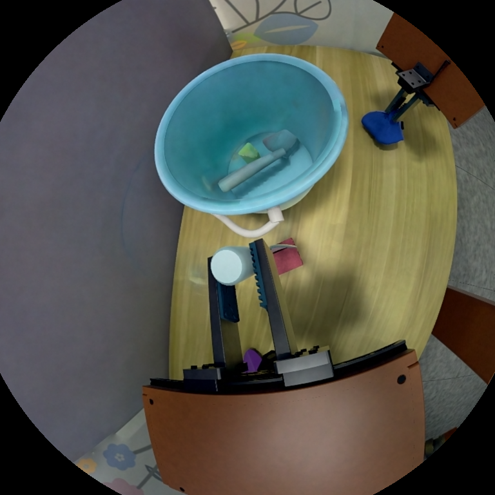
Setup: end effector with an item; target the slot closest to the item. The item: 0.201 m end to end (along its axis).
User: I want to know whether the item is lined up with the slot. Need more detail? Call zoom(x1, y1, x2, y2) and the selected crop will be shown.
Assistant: zoom(230, 210, 330, 310)
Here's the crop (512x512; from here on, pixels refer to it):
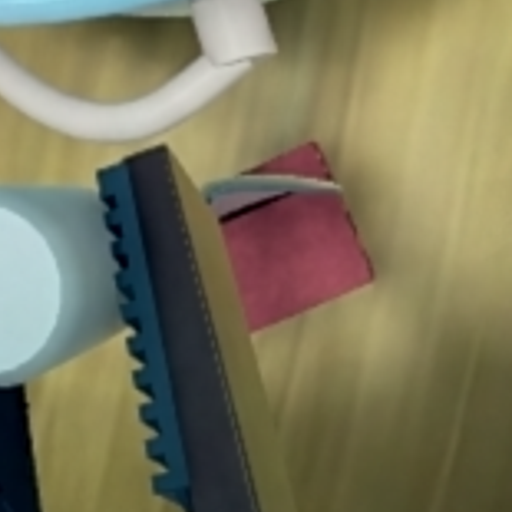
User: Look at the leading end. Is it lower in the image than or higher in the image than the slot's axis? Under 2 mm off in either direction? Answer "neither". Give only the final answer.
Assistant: neither
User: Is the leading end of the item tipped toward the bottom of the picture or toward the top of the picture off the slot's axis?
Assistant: down
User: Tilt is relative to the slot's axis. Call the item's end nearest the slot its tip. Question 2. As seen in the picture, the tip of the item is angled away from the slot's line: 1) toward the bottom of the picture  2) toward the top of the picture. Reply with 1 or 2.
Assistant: 1
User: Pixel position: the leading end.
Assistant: (229, 209)
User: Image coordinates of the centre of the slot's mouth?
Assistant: (228, 210)
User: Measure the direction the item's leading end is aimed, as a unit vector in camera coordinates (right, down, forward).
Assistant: [0.28, 0.00, 0.96]
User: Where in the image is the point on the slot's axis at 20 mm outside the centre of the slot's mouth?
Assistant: (218, 213)
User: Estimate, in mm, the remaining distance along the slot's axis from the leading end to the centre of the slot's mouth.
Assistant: Hard to tell from nearly end-on: probably 0 to 31 mm. A look from the side would settle it.
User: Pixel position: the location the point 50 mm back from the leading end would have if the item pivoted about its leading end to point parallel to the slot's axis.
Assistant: (200, 219)
